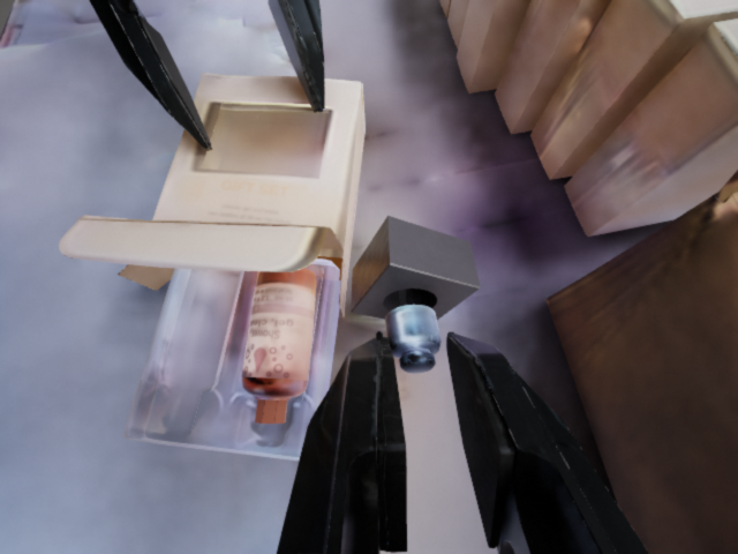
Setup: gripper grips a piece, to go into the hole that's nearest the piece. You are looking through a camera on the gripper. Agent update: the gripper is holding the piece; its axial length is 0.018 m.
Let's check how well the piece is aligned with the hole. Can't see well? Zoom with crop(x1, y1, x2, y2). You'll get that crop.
crop(340, 270, 470, 400)
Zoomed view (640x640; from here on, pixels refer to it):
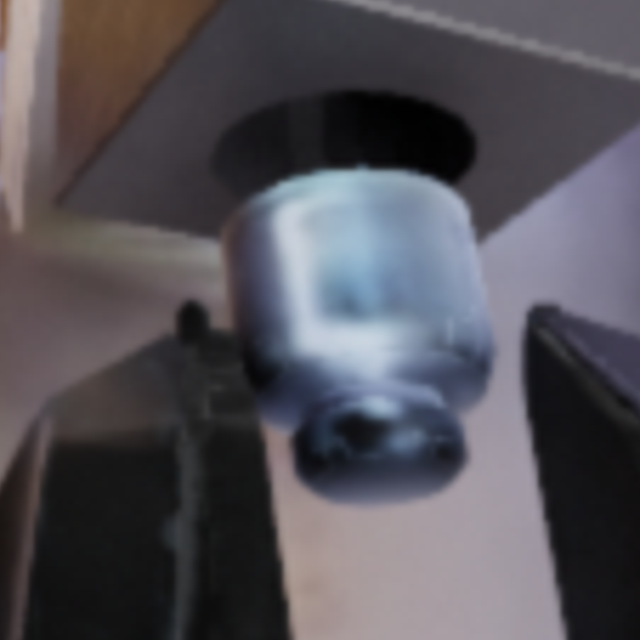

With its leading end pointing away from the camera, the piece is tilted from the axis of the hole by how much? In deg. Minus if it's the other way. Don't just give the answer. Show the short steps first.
Leading end at [343, 231]
10 mm back along its center line: [364, 361]
If it were straight, that would be at [353, 365]
The difference has a component of 2.6 px toward the camera
At about 5.85 px/mm, that's 2.6 / 5.85 = 0.4 mm
Its rear end leans asin(0.4 / 10) = 2° that way, so its leading end points away from the camera
Answer: 2

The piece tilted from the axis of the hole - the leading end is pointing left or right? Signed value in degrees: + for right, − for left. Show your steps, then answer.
Leading end at [343, 231]
10 mm back along its center line: [364, 361]
If it were straight, that would be at [353, 365]
The difference has a component of 10.6 px right
At about 15.12 px/mm, that's 10.6 / 15.12 = 0.7 mm
Its rear end leans asin(0.7 / 10) = 4° that way, so its leading end points left
Answer: -4

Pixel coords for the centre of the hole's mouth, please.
[343, 158]

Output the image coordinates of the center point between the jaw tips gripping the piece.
[365, 346]

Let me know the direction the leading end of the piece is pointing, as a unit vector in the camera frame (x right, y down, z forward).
[-0.06, -0.79, 0.61]

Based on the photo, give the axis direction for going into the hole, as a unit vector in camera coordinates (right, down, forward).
[0.00, -0.83, 0.57]

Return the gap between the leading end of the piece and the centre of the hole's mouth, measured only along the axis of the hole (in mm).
6.4

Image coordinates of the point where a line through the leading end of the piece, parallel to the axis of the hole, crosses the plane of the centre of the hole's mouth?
[337, 152]
